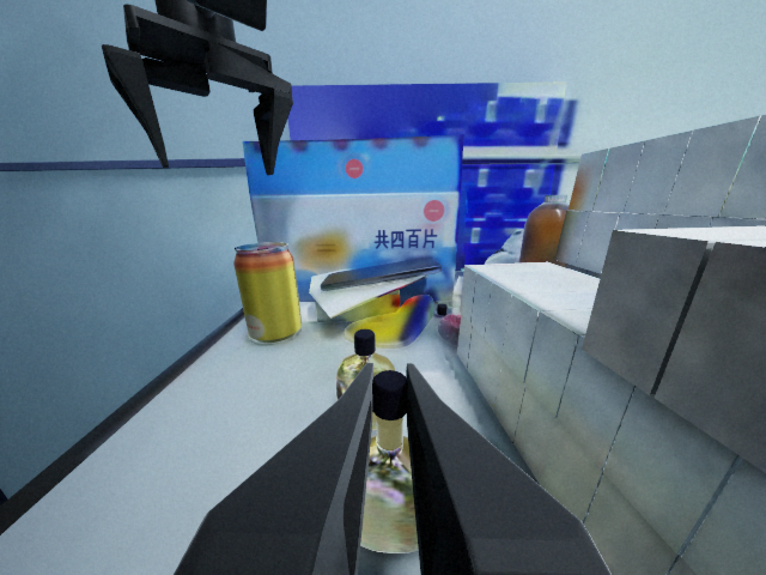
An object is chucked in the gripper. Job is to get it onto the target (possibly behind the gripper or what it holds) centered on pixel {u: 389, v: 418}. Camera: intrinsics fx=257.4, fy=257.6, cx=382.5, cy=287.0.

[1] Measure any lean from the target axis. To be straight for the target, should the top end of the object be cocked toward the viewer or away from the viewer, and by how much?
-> Toward the viewer, 4°
